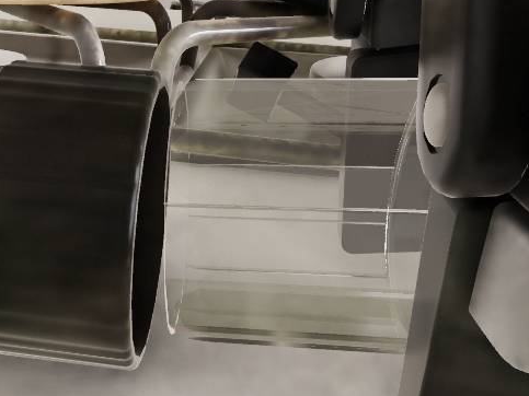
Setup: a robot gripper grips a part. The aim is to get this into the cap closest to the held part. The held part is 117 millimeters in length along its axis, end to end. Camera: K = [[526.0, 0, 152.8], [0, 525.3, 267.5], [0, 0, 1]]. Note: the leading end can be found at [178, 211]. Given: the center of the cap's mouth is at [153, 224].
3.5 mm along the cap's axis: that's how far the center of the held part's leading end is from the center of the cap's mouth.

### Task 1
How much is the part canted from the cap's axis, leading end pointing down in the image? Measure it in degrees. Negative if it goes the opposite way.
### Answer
3
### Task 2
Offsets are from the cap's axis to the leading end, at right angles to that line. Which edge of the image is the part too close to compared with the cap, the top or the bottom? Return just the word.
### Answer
top
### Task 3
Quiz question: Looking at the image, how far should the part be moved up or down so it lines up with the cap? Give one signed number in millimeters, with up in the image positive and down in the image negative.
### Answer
-2.3 mm
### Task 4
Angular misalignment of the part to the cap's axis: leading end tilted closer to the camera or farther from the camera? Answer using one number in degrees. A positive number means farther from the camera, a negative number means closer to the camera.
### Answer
2
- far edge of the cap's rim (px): [164, 223]
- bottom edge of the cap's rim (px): [141, 352]
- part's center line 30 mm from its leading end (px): [392, 218]
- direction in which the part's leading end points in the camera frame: [-0.99, -0.05, 0.13]
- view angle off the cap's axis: 84°
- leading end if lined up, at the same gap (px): [176, 226]
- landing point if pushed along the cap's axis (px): [154, 208]
